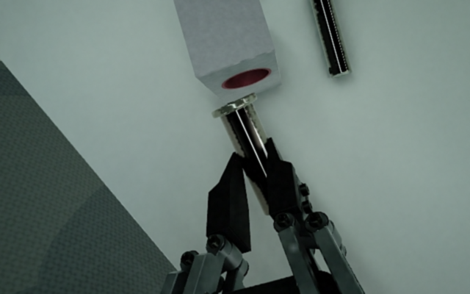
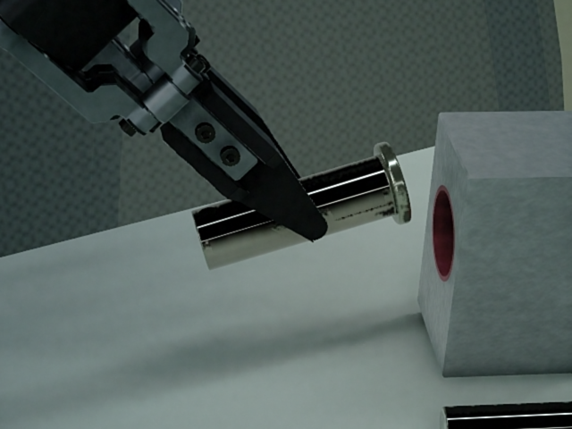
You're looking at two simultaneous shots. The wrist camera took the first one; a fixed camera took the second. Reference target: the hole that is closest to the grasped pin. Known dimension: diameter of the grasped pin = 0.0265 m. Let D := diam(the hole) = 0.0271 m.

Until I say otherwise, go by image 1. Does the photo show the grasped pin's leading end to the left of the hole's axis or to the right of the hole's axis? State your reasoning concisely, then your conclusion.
Leading end at [232, 102], hole at [246, 79]
Gap along the axis ≈ 13.5 mm
Pushed straight in, it lands at [225, 79]
Its miss has a component of 19.9 px to the left
Scale that way ≈ 1.77 px/mm
Offset = 19.9 / 1.77 = 11.2 mm
Answer: left
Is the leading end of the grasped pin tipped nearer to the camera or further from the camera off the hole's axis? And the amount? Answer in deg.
nearer, 14°
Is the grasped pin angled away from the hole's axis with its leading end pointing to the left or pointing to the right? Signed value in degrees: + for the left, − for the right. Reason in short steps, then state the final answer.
Leading end at [232, 102]
30 mm back along its center line: [254, 151]
If it were straight, that would be at [248, 154]
The difference has a component of 6.9 px to the right
At about 1.83 px/mm, that's 6.9 / 1.83 = 3.8 mm
Its rear end leans asin(3.8 / 30) = 7° that way, so its leading end points to the left
Answer: 7
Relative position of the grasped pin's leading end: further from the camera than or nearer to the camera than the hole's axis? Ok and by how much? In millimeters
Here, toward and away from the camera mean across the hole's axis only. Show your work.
Image 1: leading end at [232, 102], hole at [246, 79]
Image 2: leading end at [398, 181], hole at [443, 233]
Let g be the gap along the axis, d the offset away from image 1's camera, and s the offset to the right in image 1
s ≈ -11.2 mm
In image 1 it looks 9.4 mm out along the axis: 0.96 g + 0.28 d + 0.01 s = 9.4
In image 2 it looks -16.5 mm across the axis (down is positive): 0.79 d + 0.62 s = -16.5
Solving: g = 13.4 mm, d = -12.1 mm
Answer: nearer, 12.1 mm
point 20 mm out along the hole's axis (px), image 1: [256, 111]
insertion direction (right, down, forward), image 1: [-0.28, -0.95, 0.11]
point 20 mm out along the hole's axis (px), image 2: [380, 234]
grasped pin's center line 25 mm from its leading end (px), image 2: [322, 204]
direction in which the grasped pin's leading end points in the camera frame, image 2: [0.96, -0.29, 0.06]
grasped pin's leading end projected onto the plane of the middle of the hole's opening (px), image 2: [440, 180]
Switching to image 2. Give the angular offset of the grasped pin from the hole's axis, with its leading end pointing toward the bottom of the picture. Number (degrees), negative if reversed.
-15
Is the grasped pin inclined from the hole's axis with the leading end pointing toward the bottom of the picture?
no
